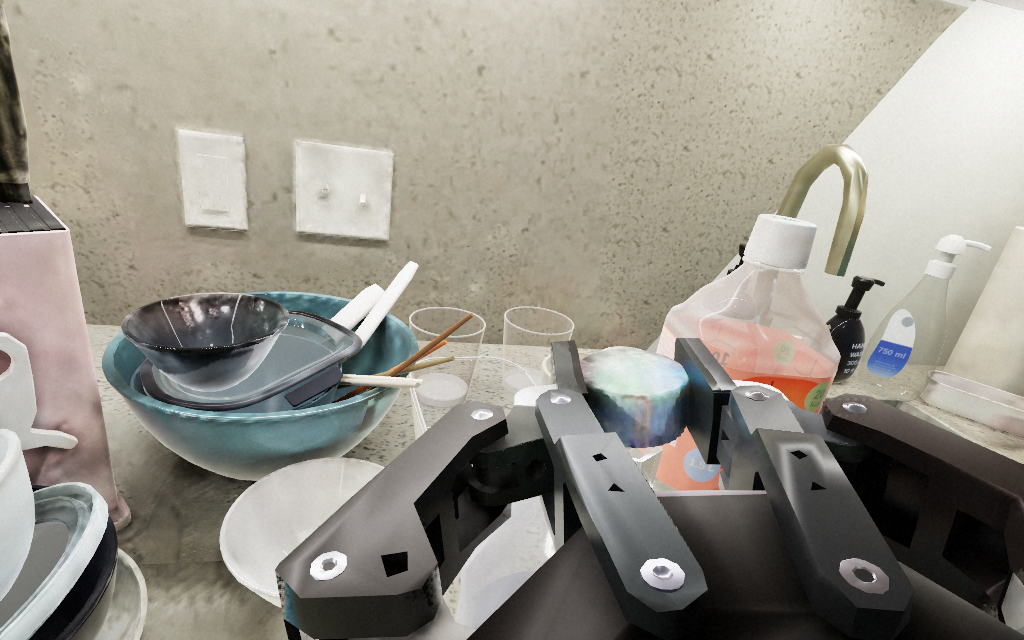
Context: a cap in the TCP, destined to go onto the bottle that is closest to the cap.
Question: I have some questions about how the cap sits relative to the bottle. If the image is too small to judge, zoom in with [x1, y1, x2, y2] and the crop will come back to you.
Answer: [540, 320, 720, 500]
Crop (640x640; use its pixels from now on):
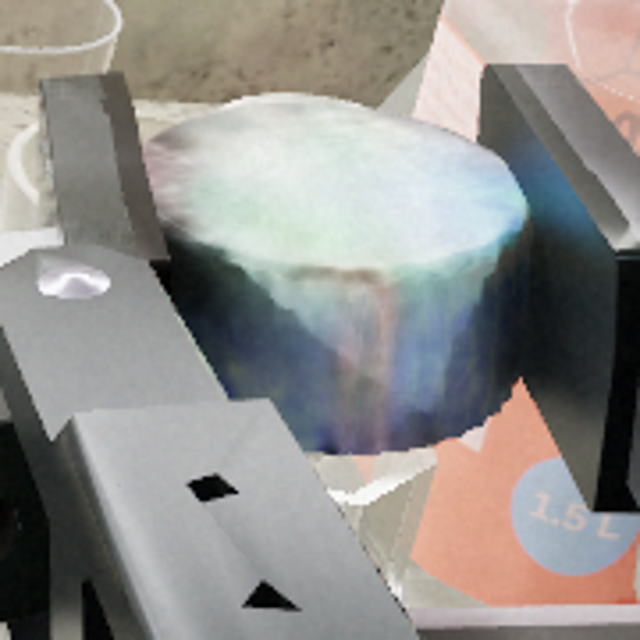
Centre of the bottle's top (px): [274, 401]
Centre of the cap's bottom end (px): [314, 346]
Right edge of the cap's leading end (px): [520, 376]
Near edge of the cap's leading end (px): [287, 454]
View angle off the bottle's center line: 59°
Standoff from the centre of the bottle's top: 5.3 mm
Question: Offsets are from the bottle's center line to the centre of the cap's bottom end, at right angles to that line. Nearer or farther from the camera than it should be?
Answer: farther
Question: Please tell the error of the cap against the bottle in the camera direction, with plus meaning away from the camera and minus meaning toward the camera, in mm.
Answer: +1.8 mm
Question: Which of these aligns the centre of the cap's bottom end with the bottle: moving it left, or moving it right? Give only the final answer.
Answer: Left
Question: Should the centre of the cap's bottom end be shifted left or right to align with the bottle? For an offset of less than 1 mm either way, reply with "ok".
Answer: Left
